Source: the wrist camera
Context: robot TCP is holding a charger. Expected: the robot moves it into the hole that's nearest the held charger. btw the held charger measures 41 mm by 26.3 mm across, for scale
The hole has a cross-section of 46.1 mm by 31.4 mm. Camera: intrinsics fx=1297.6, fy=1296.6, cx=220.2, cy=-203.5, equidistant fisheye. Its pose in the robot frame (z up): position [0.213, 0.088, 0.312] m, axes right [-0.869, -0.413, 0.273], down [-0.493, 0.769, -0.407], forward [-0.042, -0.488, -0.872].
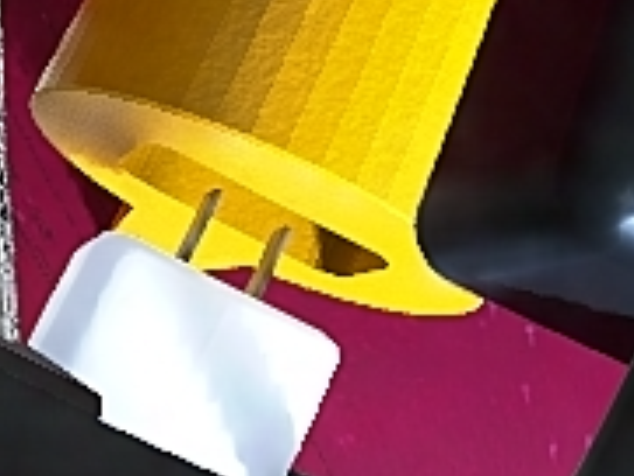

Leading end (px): (249, 210)
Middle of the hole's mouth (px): (250, 215)
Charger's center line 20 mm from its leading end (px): (196, 322)
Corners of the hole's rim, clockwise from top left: (111, 166), (149, 136), (402, 265), (335, 279)
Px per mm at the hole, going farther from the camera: 1.3
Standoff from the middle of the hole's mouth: 2.8 mm
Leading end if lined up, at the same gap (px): (243, 229)
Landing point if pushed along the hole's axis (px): (256, 194)
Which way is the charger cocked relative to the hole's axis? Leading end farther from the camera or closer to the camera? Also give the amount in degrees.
3° farther
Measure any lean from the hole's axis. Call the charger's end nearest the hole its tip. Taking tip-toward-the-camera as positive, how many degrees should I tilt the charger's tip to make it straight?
3 degrees
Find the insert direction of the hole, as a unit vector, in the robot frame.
[0.00, -1.00, 0.00]
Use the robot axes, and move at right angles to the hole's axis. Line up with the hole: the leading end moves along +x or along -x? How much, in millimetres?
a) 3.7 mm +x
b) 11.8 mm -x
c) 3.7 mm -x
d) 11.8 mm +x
c
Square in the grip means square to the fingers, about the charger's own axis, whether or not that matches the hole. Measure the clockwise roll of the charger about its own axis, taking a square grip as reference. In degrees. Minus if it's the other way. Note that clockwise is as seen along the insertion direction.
-2
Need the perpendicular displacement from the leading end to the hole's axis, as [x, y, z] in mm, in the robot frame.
[-3.7, 0.0, -14.2]
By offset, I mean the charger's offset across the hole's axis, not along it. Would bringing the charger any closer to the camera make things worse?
Yes
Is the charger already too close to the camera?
Yes
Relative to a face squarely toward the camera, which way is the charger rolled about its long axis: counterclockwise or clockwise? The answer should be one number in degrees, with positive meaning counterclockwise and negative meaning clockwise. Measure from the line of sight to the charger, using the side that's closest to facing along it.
-13
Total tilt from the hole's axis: 3°
